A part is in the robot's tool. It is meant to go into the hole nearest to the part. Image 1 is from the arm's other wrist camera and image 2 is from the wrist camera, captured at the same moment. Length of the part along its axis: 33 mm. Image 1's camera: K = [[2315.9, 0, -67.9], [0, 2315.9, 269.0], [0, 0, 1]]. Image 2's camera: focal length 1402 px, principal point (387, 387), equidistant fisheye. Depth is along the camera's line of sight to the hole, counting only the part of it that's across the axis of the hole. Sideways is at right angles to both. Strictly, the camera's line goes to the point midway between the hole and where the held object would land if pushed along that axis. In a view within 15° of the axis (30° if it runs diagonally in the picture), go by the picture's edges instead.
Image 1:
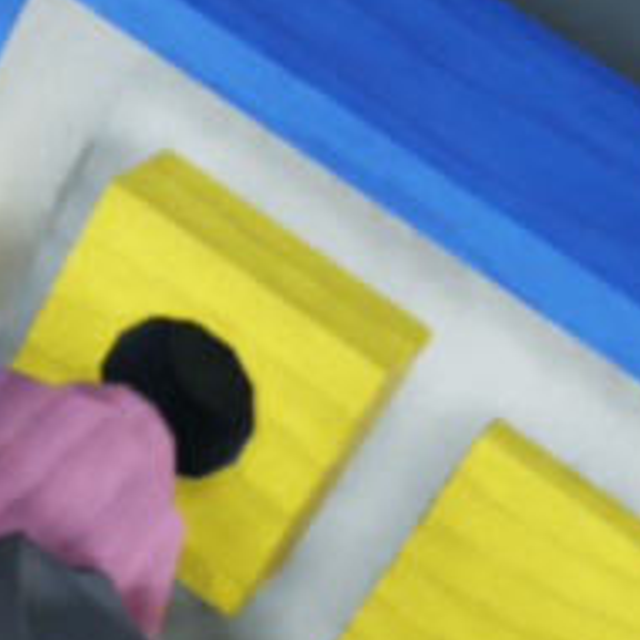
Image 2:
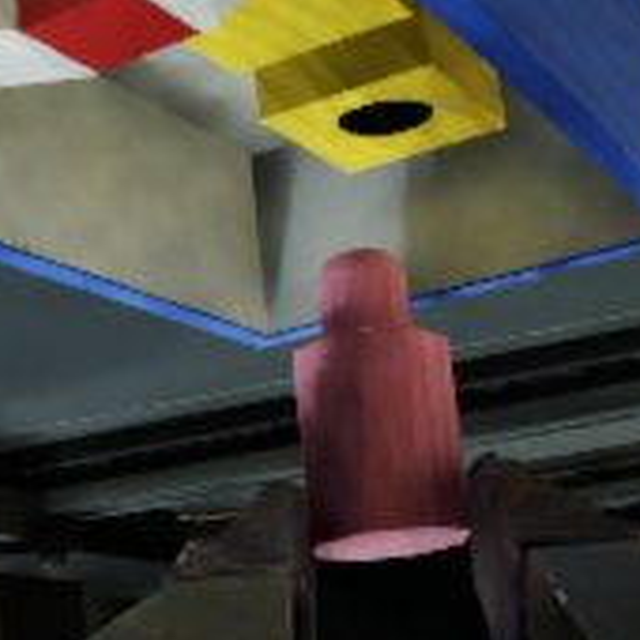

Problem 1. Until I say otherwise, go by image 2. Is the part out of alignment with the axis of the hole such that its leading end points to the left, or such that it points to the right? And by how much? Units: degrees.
0.4° right
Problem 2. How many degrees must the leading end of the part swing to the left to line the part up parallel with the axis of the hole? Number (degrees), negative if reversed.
0.4
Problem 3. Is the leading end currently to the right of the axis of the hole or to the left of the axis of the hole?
Left
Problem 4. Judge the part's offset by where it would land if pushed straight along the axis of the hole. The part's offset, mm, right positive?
-5.2 mm
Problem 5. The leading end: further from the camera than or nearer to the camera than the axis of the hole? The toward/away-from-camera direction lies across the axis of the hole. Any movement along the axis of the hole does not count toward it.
Further
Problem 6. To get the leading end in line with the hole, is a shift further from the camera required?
No
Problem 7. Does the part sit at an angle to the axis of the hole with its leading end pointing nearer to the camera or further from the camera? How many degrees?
3.1° further
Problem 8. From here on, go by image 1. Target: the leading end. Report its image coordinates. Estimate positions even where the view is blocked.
(115, 442)
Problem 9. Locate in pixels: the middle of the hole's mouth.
(170, 402)
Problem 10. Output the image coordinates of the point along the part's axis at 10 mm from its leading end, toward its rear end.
(42, 511)
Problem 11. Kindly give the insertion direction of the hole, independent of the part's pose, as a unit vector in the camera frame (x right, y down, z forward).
[0.50, -0.28, 0.82]
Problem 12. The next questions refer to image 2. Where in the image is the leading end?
(358, 260)
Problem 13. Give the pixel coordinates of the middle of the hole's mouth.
(386, 124)
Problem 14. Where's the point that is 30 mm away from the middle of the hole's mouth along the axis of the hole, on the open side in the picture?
(419, 371)
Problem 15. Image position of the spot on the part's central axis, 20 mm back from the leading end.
(378, 429)
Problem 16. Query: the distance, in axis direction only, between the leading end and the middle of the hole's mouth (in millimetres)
16.1
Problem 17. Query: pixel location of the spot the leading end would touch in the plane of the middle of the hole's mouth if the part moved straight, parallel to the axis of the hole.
(342, 132)
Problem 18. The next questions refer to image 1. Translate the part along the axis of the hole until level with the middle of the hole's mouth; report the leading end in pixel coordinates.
(223, 359)
